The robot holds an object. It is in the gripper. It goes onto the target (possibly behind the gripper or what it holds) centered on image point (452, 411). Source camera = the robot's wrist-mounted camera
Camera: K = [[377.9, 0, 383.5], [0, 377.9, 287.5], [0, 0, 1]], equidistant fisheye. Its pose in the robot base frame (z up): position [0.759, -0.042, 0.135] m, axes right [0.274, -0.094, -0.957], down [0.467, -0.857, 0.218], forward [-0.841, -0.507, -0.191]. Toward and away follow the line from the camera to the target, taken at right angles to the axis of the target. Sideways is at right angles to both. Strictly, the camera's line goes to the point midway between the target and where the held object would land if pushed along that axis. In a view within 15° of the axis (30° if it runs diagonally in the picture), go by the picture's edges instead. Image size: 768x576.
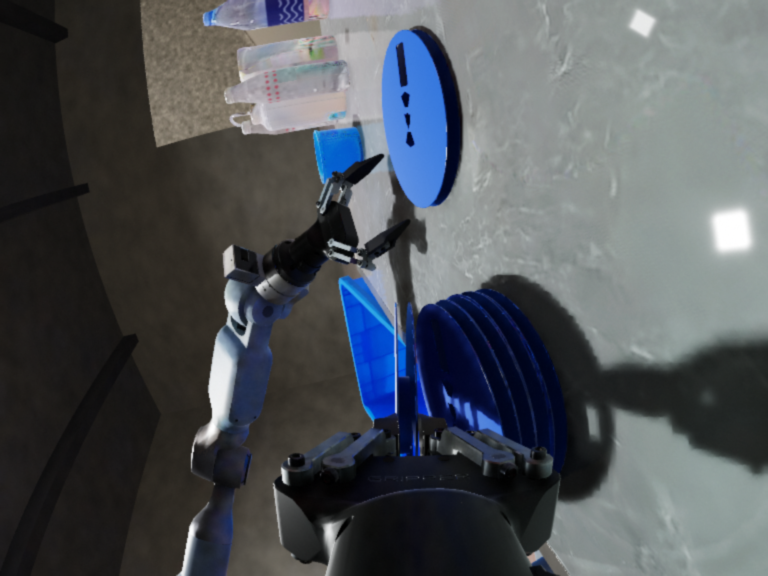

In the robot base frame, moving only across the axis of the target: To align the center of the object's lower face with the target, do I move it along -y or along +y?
-y

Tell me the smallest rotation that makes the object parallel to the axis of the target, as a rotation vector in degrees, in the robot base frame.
[4, 17, 0]

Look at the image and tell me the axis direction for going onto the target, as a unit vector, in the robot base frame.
[0.00, 0.00, -1.00]

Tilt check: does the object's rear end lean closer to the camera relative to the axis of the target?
No

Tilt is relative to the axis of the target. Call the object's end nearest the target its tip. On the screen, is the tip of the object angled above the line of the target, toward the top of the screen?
No

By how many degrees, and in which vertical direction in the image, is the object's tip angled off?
16° down

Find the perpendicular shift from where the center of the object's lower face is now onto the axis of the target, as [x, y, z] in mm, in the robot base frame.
[4.6, -5.5, 0.0]

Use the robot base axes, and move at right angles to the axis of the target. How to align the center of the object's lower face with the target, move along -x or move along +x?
+x

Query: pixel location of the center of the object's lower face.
(410, 415)

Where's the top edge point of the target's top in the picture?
(420, 310)

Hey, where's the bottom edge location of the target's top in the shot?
(483, 511)

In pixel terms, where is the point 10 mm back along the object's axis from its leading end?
(398, 415)

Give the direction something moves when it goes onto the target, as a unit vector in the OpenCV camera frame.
[0.96, -0.22, 0.19]

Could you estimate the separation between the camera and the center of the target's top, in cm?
31.1 cm

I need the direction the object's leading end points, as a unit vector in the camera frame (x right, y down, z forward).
[1.00, -0.01, -0.02]

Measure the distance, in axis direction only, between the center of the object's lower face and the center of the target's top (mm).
34

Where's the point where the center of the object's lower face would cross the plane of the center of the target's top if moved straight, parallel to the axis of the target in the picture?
(450, 402)
